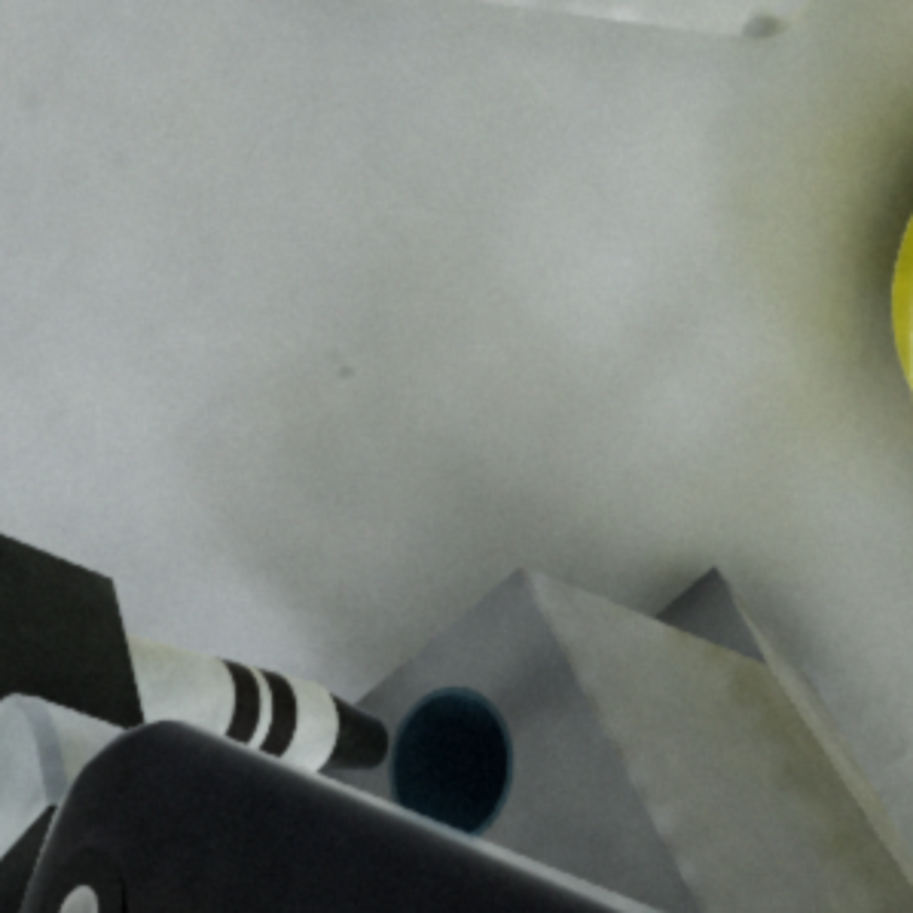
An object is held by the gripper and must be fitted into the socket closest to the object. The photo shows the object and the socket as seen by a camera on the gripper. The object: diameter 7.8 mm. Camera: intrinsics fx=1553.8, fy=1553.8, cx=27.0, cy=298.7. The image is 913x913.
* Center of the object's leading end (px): (373, 744)
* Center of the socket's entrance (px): (448, 765)
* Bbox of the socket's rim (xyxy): [394, 694, 507, 838]
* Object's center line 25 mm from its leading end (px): (159, 693)
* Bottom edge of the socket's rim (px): (433, 836)
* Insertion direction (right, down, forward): [0.79, 0.34, 0.50]
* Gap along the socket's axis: 6 mm
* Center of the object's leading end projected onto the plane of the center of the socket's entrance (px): (420, 758)

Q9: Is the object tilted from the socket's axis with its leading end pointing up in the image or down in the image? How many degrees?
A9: Up, 2°

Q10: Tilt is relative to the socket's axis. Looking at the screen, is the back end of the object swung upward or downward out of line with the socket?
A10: downward

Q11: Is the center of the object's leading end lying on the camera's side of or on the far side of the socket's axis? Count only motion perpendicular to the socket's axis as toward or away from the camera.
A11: Far side
